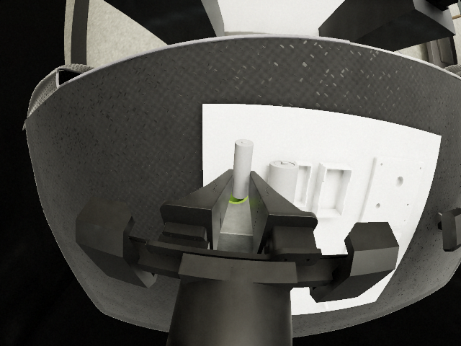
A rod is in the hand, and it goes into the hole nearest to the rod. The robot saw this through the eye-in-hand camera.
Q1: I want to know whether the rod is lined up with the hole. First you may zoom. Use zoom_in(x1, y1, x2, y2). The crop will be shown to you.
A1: zoom_in(190, 150, 300, 260)
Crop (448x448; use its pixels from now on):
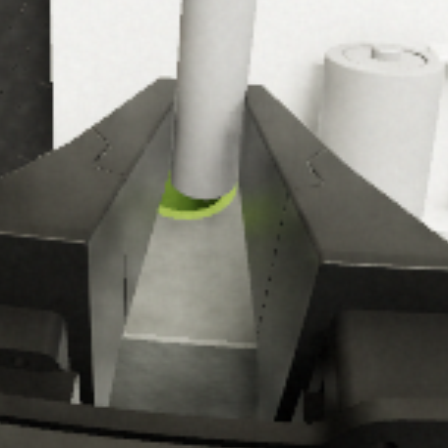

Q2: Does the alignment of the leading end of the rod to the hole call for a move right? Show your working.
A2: Leading end at (202, 180), hole at (185, 181)
Gap along the axis ≈ 10.0 mm
Pushed straight in, it lands at (200, 212)
Its miss has a component of 17.3 px right
Scale that way ≈ 4.33 px/mm
Offset = 17.3 / 4.33 = 4.0 mm
Final answer: No

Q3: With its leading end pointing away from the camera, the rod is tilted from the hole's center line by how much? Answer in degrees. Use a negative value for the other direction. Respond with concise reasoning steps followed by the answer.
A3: Leading end at (202, 180)
30 mm back along its center line: (214, 61)
If it were straight, that would be at (210, 68)
The difference has a component of 7.9 px away from the camera
At about 2.86 px/mm, that's 7.9 / 2.86 = 2.8 mm
Its rear end leans asin(2.8 / 30) = 5° that way, so its leading end points toward the camera
Final answer: -5

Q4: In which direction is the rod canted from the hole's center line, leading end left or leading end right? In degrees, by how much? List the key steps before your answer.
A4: Leading end at (202, 180)
30 mm back along its center line: (214, 61)
If it were straight, that would be at (210, 68)
The difference has a component of 3.5 px right
At about 5.08 px/mm, that's 3.5 / 5.08 = 0.7 mm
Its rear end leans asin(0.7 / 30) = 1° that way, so its leading end points left
Final answer: 1 degree left

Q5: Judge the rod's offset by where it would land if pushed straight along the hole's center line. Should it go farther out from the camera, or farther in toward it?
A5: Farther out from the camera, 10.1 mm.

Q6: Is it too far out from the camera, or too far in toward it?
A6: Too far in toward the camera, 10.1 mm.

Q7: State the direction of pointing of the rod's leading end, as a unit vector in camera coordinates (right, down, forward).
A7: [-0.05, 0.85, 0.52]

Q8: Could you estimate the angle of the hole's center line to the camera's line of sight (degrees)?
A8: 47

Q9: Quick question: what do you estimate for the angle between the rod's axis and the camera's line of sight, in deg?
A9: 52

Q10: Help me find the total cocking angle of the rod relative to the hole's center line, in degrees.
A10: 5
